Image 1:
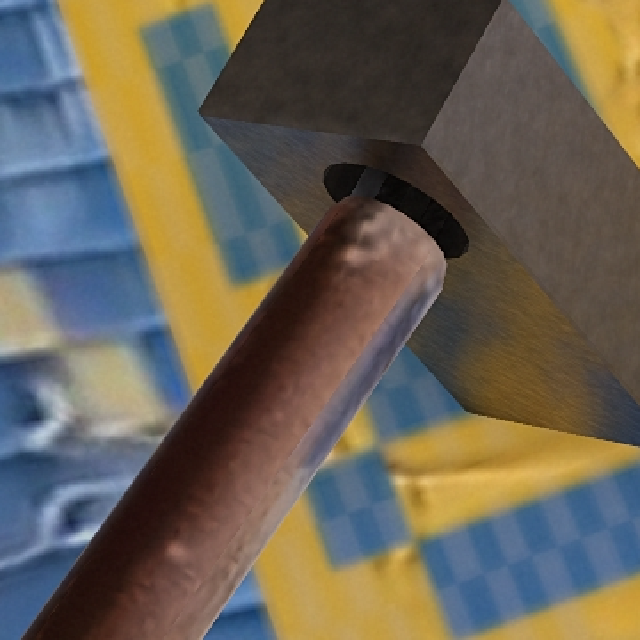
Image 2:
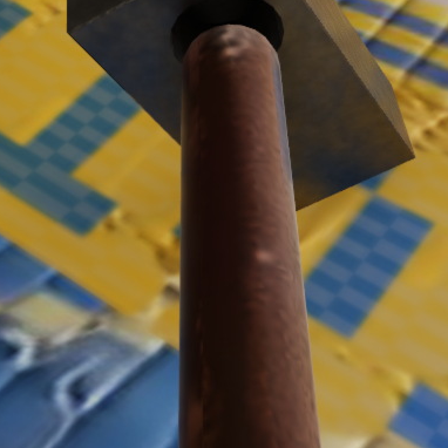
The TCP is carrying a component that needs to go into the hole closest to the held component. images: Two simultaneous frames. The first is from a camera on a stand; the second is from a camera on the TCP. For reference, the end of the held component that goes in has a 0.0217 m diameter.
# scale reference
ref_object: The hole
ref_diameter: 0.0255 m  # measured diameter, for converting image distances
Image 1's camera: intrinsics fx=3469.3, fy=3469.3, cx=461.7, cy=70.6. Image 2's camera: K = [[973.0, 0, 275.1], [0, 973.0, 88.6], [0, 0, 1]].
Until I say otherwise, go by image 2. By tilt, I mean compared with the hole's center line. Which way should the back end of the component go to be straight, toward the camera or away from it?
Away from the camera, by 4°.

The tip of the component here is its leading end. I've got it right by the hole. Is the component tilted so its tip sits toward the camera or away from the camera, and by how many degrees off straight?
Tip away from the camera, 4°

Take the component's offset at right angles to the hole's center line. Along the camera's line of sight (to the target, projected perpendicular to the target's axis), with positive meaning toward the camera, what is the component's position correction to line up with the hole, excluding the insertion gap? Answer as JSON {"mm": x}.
{"mm": 4.7}

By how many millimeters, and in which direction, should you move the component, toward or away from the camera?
4.7 mm toward the camera

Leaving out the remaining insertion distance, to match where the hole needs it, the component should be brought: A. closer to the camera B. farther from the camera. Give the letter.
A

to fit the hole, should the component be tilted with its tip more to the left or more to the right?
left
